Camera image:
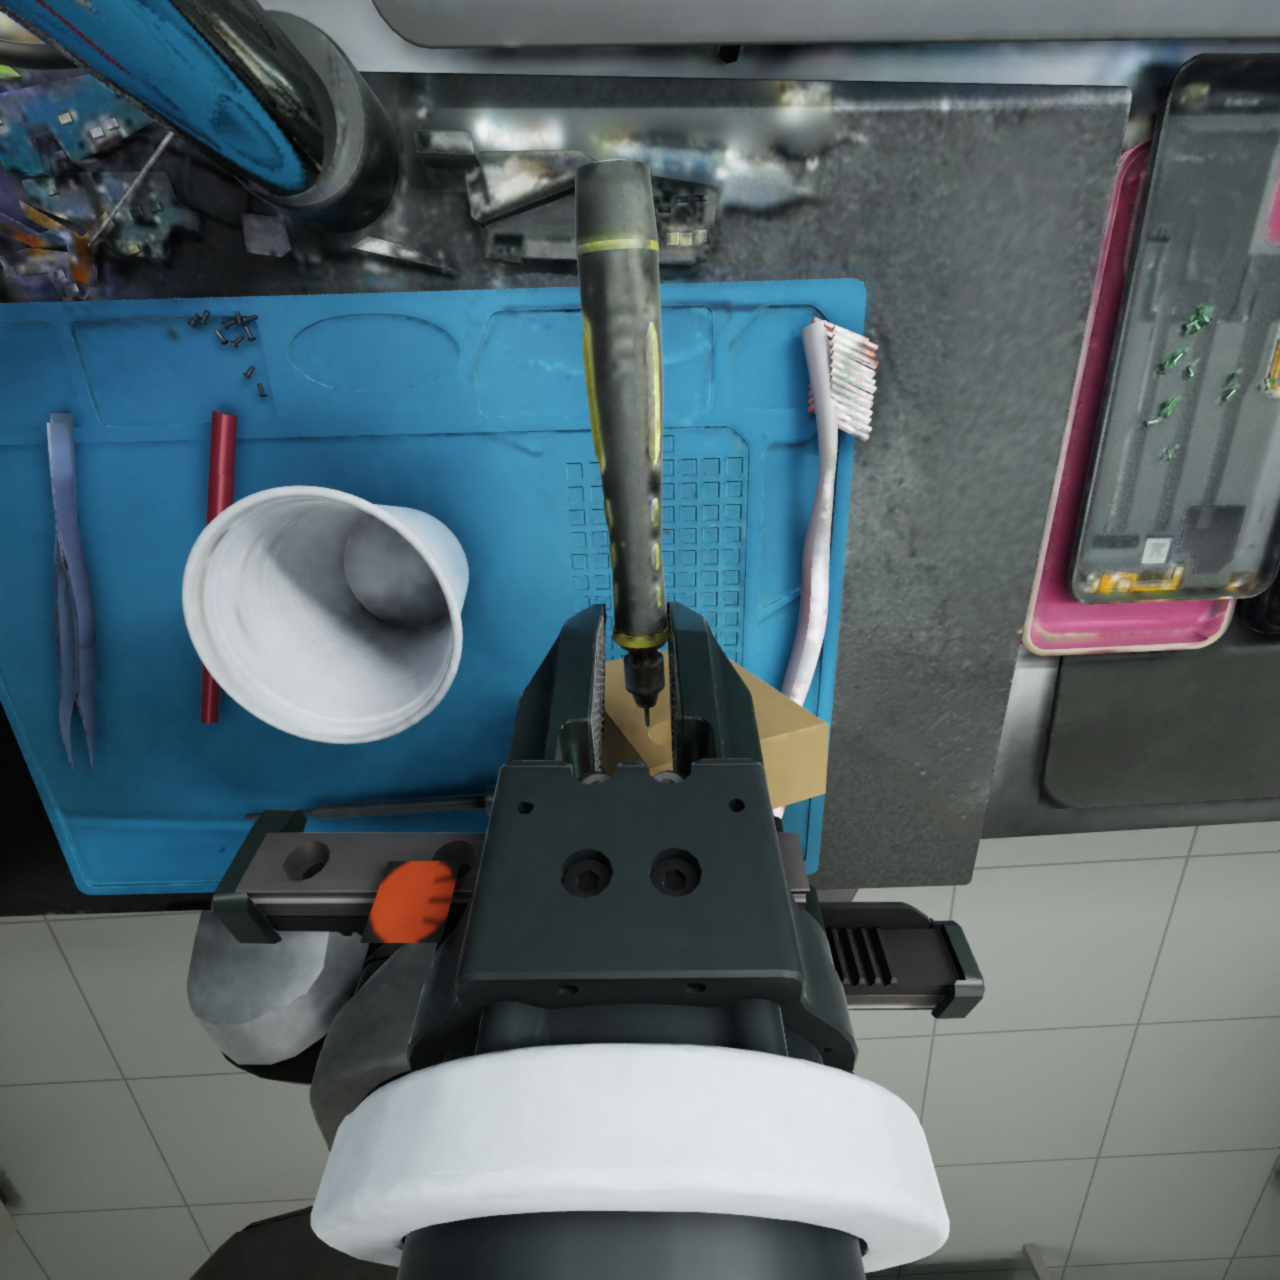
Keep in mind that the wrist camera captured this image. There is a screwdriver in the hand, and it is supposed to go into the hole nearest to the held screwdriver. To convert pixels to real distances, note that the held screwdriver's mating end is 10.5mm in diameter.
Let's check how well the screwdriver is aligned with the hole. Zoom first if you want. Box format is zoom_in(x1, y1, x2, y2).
zoom_in(540, 580, 780, 820)
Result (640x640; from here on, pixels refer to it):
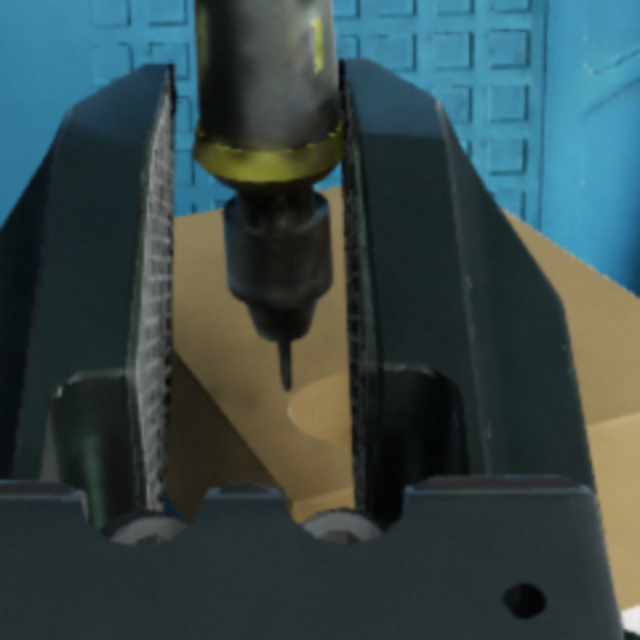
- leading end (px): (287, 389)
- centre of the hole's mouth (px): (362, 406)
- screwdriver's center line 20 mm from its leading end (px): (276, 217)
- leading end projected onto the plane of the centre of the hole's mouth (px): (288, 411)
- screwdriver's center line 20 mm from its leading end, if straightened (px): (276, 208)

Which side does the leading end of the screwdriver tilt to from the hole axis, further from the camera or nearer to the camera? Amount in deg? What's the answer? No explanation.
6° further

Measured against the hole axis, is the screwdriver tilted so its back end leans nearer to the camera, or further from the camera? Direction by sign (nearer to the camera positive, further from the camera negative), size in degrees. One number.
6

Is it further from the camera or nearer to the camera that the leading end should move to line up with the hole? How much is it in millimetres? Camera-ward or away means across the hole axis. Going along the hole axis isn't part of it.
0 mm

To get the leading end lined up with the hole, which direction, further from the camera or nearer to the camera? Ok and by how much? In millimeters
0 mm

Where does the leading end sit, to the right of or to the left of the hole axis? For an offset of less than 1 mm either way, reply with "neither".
left

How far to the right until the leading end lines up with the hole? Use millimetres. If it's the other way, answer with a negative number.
8
